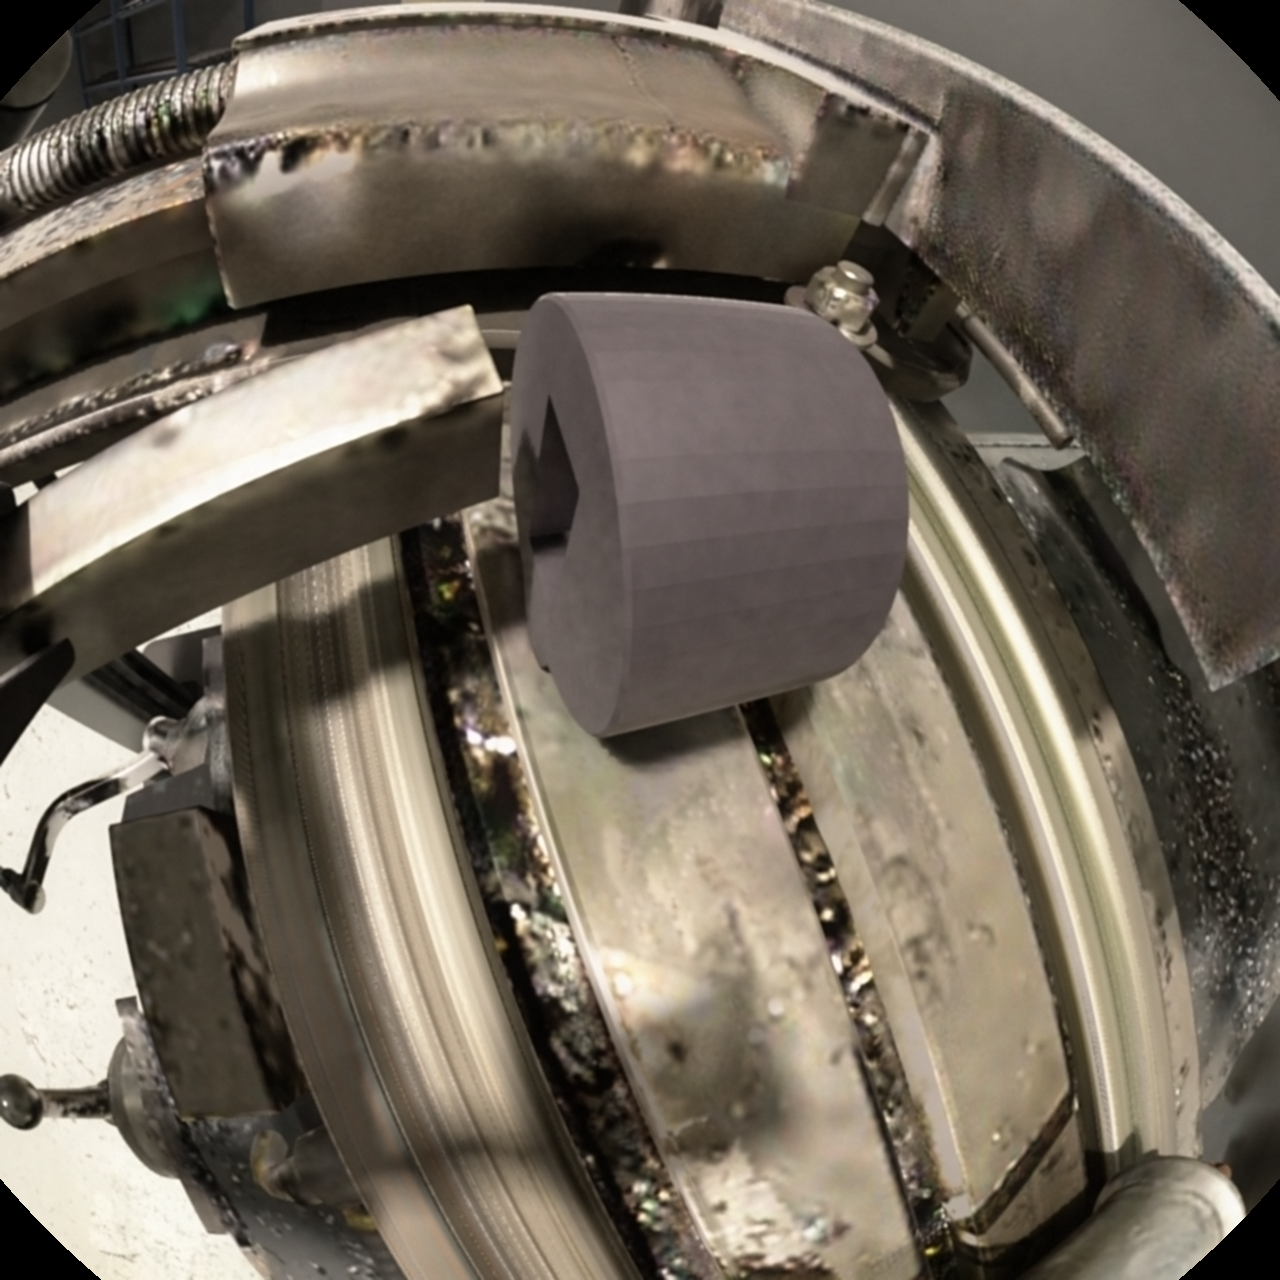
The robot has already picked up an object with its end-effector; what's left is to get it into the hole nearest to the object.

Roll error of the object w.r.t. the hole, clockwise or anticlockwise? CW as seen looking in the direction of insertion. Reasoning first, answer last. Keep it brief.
Across its leading end, its midline runs from (471, 371) to (502, 453)
Matched to the hole, that would run from (472, 379) to (502, 446)
So it's rolled about 14° clockwise
So: clockwise
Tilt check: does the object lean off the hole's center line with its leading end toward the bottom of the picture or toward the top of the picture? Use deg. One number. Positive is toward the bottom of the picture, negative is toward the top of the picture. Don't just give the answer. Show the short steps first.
Leading end at (486, 410)
50 mm back along its center line: (164, 538)
If it were straight, that would be at (153, 474)
The difference has a component of 64.5 px toward the bottom of the picture
At about 7.02 px/mm, that's 64.5 / 7.02 = 9.2 mm
Its tail end leans asin(9.2 / 50) = 11° that way, so its leading end points toward the top of the picture
So: -11
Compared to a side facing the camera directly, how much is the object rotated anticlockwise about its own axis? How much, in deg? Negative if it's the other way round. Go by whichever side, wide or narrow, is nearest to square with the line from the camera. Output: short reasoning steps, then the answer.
Across its leading end, its midline runs from (471, 371) to (502, 453)
Square to the camera, that would run from (473, 362) to (499, 459)
So it's rolled about 31° anticlockwise
So: 31
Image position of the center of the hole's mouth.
(548, 519)
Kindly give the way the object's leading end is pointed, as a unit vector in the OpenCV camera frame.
[0.89, -0.36, 0.29]
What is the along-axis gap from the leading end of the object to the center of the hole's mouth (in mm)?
6.7 mm
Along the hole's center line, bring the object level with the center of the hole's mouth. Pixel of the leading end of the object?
(532, 406)
